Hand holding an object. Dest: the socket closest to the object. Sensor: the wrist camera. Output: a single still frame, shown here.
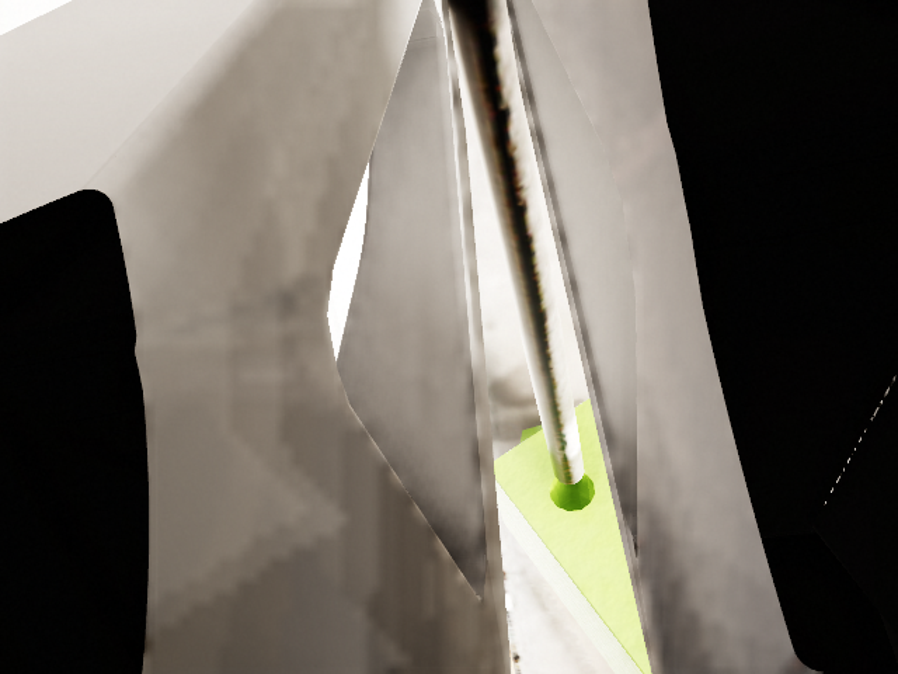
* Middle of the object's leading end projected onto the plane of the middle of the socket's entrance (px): x=570, y=477
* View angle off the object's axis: 22°

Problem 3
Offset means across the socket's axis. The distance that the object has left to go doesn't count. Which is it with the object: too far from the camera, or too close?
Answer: Too far from the camera, 3.4 mm.
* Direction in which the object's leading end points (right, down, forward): [0.20, 0.52, 0.83]
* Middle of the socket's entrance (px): x=572, y=490

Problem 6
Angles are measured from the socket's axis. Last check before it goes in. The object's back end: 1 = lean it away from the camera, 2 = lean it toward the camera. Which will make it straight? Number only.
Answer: 1
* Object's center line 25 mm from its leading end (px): x=559, y=423
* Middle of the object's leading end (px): x=569, y=470
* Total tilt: 6°
